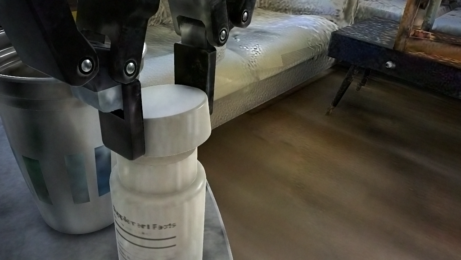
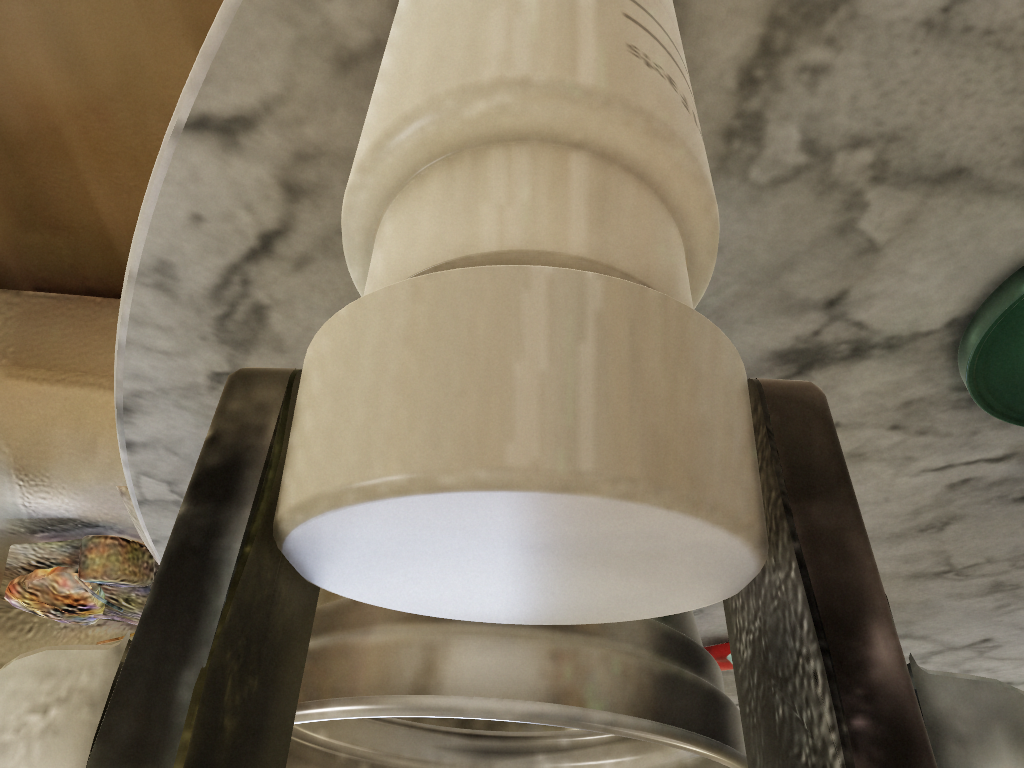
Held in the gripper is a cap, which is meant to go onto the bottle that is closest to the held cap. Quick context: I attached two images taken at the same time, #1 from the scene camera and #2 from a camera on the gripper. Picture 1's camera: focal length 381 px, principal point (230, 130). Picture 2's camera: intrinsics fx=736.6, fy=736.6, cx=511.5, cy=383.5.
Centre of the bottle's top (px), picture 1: (156, 141)
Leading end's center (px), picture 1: (165, 134)
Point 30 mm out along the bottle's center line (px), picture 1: (155, 87)
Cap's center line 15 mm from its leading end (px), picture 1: (160, 106)
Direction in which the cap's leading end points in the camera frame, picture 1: [0.07, 0.90, 0.43]
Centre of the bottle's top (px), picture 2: (526, 387)
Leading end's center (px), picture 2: (524, 400)
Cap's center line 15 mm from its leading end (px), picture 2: (521, 538)
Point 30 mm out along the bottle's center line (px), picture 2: (518, 642)
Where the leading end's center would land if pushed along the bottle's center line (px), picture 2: (526, 355)
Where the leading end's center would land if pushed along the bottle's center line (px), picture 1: (165, 145)
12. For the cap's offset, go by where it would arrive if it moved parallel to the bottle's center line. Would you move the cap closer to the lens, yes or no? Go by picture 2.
No
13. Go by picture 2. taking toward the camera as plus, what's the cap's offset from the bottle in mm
+5.7 mm
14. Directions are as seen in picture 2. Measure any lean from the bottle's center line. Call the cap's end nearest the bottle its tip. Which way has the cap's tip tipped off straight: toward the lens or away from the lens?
Toward the lens, by 9.9°.
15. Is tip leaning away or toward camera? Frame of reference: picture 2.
toward
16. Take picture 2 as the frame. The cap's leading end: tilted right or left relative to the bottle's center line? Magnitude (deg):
Left, 0.3 degrees
